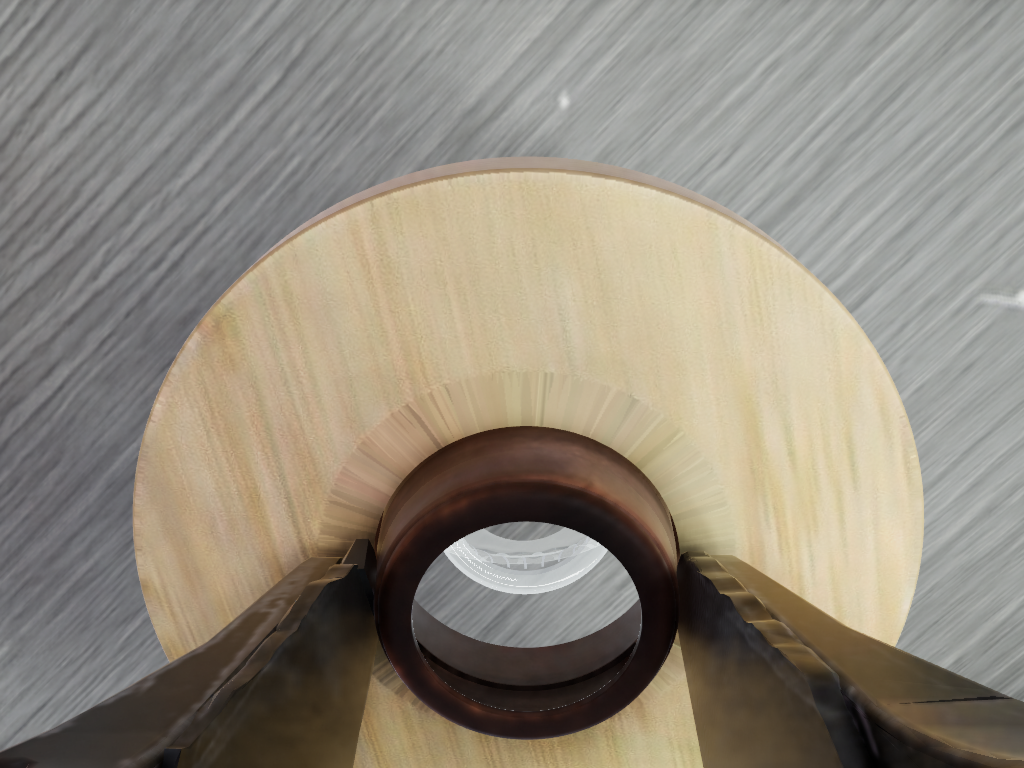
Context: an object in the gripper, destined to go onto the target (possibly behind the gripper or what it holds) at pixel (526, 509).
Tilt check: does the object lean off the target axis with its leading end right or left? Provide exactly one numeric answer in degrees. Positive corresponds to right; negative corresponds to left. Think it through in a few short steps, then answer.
Leading end at (526, 527)
20 mm back along its center line: (526, 594)
If it were straight, that would be at (529, 582)
The difference has a component of 4.4 px left
At about 6.86 px/mm, that's 4.4 / 6.86 = 0.6 mm
Its tail end leans asin(0.6 / 20) = 2° that way, so its leading end points right
Answer: 2
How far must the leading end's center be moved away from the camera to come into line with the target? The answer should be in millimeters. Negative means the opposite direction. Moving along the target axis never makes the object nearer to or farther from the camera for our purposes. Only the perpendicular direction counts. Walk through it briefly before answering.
Leading end at (526, 527), target at (526, 509)
Gap along the axis ≈ 8.5 mm
Pushed straight on, it lands at (524, 507)
Its miss has a component of 1.6 px closer to the camera
Scale that way ≈ 5.37 px/mm
Offset = 1.6 / 5.37 = 0.3 mm
Answer: 0.3
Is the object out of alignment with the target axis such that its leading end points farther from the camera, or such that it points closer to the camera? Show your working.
If it were straight, the object would be seen about 23° from end-on
It's seen about 29° from end-on
Its tail end leans 29 - 23 = 6° farther from the camera, so its leading end points closer to the camera
Answer: closer
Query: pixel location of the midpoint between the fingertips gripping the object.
(524, 538)
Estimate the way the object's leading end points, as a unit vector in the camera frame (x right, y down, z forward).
[0.01, -0.36, 0.93]
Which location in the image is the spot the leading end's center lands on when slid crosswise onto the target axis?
(527, 528)
